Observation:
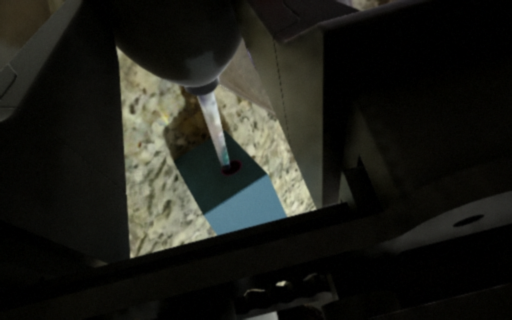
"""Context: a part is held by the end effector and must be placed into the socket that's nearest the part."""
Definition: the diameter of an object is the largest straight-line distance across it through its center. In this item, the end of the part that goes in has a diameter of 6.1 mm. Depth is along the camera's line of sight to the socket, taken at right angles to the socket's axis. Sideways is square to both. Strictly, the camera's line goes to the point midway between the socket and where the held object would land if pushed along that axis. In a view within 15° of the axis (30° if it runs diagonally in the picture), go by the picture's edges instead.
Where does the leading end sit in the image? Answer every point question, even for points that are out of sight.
[226, 168]

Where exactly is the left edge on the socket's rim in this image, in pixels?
[222, 172]

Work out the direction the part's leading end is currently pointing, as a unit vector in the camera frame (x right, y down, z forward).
[0.12, 0.64, 0.75]

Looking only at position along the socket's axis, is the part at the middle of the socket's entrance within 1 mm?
Yes

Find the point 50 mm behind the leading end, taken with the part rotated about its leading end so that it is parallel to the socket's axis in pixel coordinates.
[184, 90]

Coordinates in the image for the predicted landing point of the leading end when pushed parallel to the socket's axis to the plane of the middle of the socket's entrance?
[227, 169]

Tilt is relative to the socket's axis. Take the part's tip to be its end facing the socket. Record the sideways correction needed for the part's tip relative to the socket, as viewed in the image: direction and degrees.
Right, 8°

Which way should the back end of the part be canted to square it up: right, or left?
It should be canted left.

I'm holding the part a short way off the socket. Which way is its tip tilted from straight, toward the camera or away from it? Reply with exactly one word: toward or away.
away

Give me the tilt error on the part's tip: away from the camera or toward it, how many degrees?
Away from the camera, 13°
